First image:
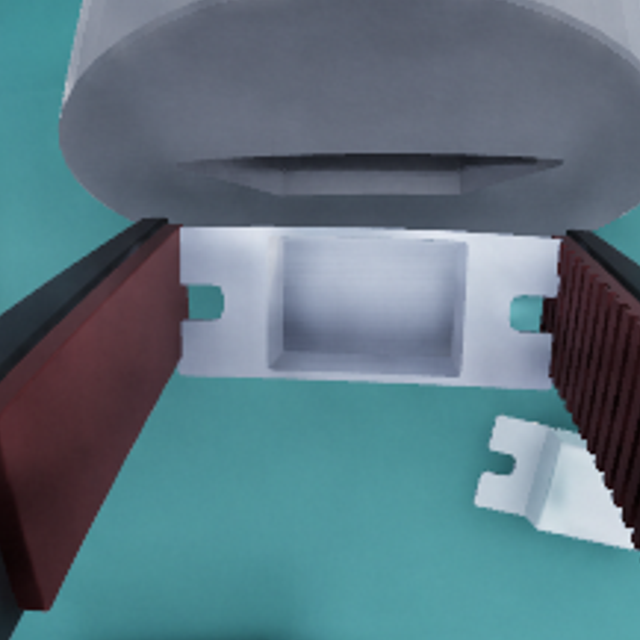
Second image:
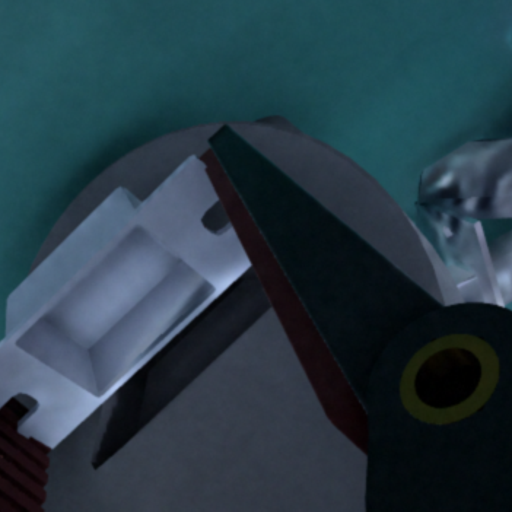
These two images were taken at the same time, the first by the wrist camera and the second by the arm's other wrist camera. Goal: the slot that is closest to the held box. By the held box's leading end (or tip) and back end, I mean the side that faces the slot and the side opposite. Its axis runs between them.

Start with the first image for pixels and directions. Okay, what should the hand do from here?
Tilt the held box's back end 25 degrees to the near side, pivoting on its leading end. Move the held box 2 mm to the near side. Then guide it straight in.
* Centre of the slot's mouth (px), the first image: x=368, y=175
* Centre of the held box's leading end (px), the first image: x=369, y=225
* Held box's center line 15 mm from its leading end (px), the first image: x=367, y=314
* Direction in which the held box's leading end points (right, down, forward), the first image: [0.02, -0.93, -0.37]
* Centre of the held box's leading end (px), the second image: x=153, y=327
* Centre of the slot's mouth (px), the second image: x=180, y=341
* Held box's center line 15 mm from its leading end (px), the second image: x=100, y=285
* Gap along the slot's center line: 8 mm
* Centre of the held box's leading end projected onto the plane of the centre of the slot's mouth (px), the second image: x=175, y=335
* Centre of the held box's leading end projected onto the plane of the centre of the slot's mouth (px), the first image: x=369, y=179
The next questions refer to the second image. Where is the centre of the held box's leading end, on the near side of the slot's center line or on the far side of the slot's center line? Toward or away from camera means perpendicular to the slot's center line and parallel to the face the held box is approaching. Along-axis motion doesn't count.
Far side
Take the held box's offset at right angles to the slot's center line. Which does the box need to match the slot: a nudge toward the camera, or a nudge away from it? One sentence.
It needs a nudge toward the camera.
